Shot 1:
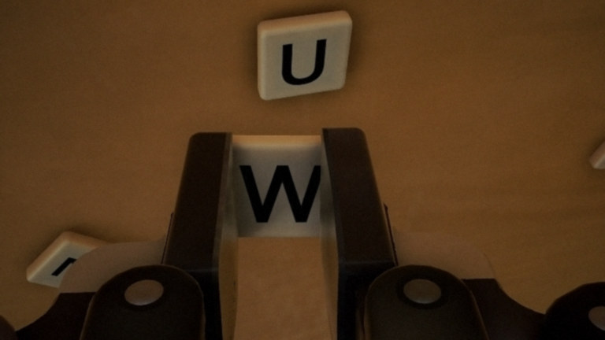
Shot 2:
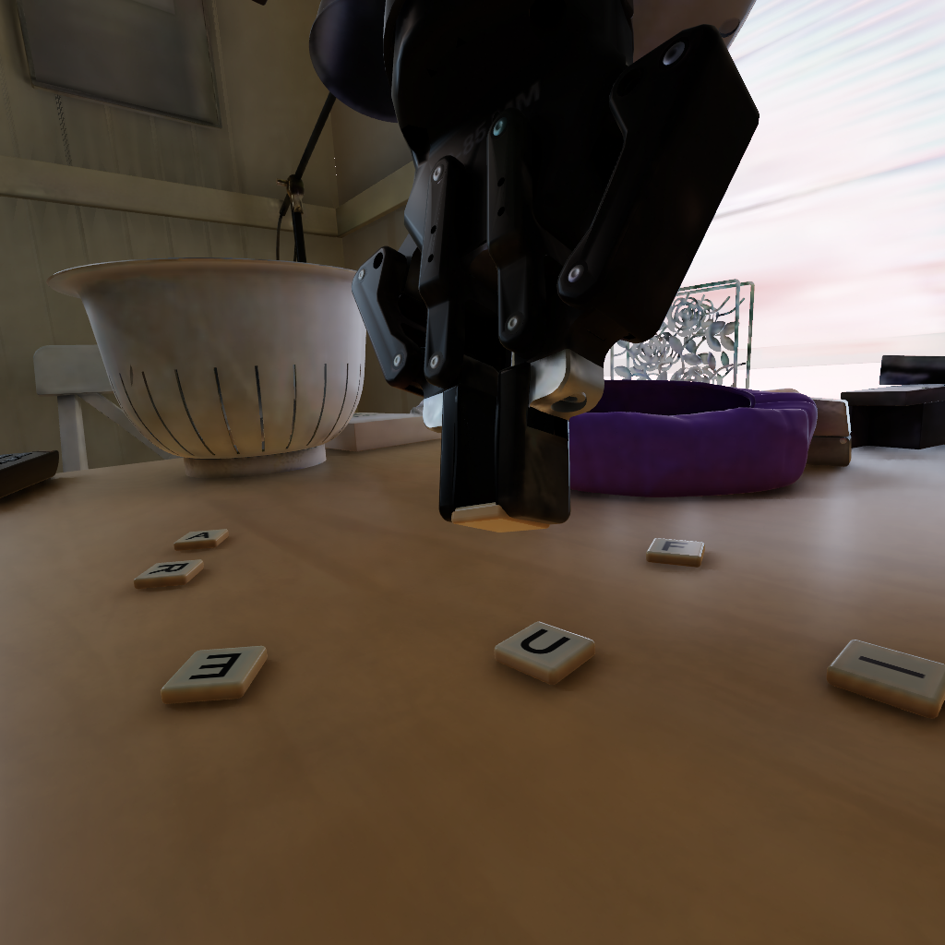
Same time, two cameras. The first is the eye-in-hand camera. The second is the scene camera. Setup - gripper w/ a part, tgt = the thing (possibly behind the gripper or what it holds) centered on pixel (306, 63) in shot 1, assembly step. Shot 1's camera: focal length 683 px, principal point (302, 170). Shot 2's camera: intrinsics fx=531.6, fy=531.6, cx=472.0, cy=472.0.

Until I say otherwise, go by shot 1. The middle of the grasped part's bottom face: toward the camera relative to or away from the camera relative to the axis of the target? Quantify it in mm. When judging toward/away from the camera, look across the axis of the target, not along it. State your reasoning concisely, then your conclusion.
Shot 1: leading end at (279, 181), target at (306, 63)
Shot 2: leading end at (500, 526), target at (544, 642)
Let g be the gap along the axis, d the offset away from shot 1's camera, and s the offset to the right in shot 1
s ≈ -12.2 mm
In shot 1 it looks 17.2 mm out along the axis: 0.7 g + 0.71 d + 0.04 s = 17.2
In shot 2 it looks 28.5 mm out along the axis: 0.88 g - 0.44 d - 0.18 s = 28.5
Solving: g = 28.4 mm, d = -3.1 mm
Answer: 3.1 mm toward
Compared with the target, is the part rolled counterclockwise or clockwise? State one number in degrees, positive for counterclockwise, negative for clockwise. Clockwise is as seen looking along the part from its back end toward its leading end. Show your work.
Across its leading end, its midline runs from (225, 181) to (333, 181)
Matched to the target, that would run from (225, 183) to (333, 179)
So it's rolled about 2° clockwise
Answer: -2
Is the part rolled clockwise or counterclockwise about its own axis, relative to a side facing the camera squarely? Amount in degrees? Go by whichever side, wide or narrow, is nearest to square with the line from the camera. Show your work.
Across its leading end, its midline runs from (225, 181) to (333, 181)
Square to the camera, that would run from (225, 183) to (333, 179)
So it's rolled about 3° clockwise
Answer: 3° clockwise
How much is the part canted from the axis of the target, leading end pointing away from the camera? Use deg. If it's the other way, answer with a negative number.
25
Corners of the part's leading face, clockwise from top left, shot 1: (224, 132), (335, 133), (330, 226), (227, 226)
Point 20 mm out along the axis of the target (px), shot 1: (334, 133)
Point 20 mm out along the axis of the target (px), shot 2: (541, 566)
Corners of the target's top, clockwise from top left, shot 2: (491, 645), (537, 619), (597, 639), (552, 671)
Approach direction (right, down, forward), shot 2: [0.06, 0.98, 0.18]
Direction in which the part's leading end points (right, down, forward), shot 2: [-0.06, 0.97, -0.25]
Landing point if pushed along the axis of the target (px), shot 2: (505, 629)
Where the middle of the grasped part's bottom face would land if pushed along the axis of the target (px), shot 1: (245, 73)
